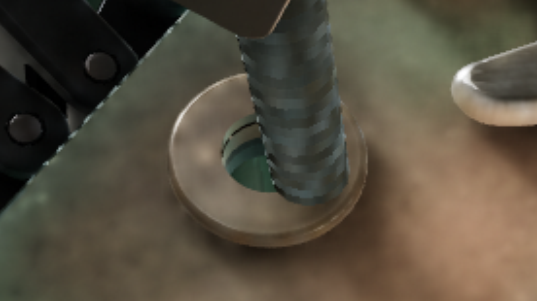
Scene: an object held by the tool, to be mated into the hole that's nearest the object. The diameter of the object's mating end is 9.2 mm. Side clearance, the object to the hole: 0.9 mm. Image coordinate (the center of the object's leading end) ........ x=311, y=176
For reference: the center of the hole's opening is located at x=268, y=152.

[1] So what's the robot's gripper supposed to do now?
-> Swing the object's tail end 8 degrees right and 5 degrees closer to the camera, pivoting on its leading end. Move the object 5 mm left and 5 mm farther from the camera. Then guide it straight in.
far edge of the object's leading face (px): x=312, y=144
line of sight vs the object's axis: 36 degrees
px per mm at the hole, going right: 8.5
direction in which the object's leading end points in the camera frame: [-0.03, 0.44, 0.90]
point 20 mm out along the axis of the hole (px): x=267, y=52
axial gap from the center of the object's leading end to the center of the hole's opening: 3 mm
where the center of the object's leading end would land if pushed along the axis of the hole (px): x=310, y=189
